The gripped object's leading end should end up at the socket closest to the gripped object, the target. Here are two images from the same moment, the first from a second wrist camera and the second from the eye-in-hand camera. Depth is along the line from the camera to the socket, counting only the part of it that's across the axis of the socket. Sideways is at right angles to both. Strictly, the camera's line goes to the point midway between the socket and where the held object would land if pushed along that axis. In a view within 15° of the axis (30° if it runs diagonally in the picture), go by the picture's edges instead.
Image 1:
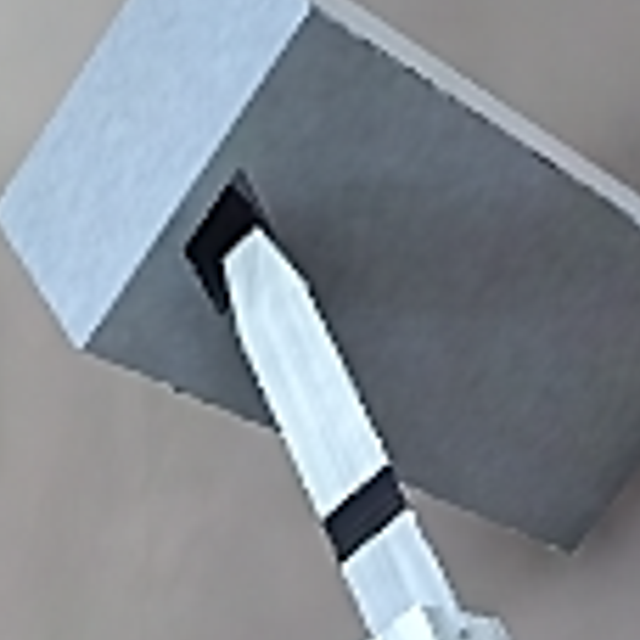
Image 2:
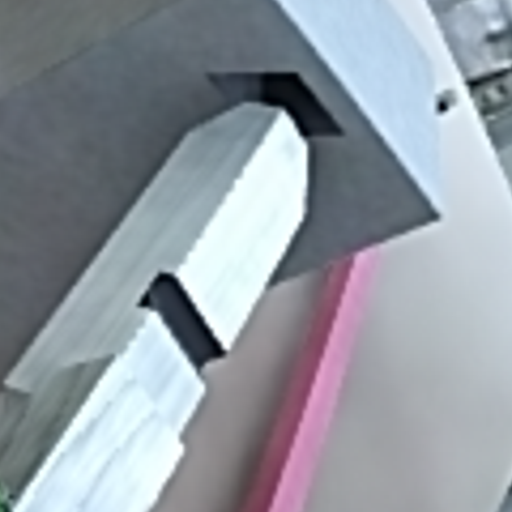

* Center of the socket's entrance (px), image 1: (230, 244)
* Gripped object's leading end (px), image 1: (244, 254)
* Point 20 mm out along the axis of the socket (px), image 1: (298, 328)
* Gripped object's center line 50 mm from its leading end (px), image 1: (403, 601)
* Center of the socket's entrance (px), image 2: (276, 104)
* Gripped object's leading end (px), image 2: (277, 124)
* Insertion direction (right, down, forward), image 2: [0.21, -0.77, 0.60]
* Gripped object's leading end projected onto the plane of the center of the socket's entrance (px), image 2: (278, 107)
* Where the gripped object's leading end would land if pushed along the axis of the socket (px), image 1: (233, 240)
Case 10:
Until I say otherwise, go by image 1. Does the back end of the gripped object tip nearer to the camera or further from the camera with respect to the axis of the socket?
Further
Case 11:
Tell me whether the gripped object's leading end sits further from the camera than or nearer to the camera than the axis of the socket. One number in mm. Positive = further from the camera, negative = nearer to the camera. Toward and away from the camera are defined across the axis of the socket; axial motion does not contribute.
-0.1
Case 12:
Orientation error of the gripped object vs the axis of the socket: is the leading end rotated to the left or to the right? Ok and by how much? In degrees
Right, 11.4 deg
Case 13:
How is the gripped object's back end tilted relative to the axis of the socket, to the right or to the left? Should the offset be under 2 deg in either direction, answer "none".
Left
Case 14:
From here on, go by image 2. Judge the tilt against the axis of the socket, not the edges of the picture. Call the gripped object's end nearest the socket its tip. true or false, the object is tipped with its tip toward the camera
false
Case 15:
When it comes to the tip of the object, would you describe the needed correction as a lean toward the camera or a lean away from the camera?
Toward
